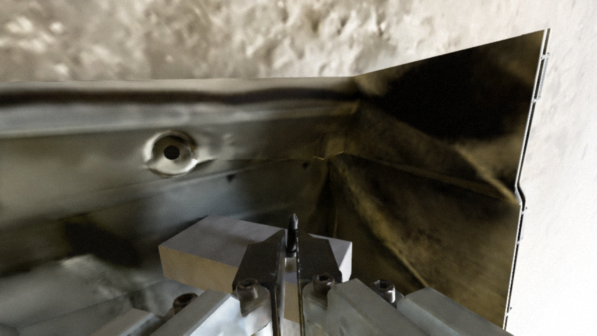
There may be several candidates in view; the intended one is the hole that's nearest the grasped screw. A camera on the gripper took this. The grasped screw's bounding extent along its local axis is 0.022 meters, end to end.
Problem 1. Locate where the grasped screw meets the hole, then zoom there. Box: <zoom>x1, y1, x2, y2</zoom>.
<zoom>260, 210, 360, 310</zoom>
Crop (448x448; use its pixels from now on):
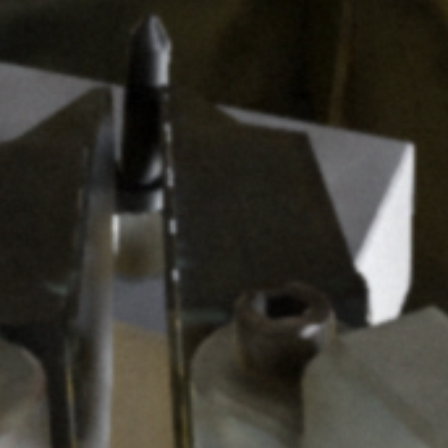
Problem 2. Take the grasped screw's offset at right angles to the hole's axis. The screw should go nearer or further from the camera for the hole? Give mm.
Nearer, 6.7 mm.
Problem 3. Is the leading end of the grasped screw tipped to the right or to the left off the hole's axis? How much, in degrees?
6 degrees left
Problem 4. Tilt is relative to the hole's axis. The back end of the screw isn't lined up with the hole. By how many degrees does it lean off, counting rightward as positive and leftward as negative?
+6°
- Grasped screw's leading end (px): (137, 196)
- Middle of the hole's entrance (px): (140, 242)
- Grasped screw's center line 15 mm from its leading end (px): (146, 74)
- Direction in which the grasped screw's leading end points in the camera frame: [-0.07, 0.96, 0.28]
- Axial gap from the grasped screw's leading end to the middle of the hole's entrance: 1.2 mm
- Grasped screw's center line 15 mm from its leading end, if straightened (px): (132, 73)
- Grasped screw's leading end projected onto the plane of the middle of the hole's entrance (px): (138, 205)
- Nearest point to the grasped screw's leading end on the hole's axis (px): (139, 232)
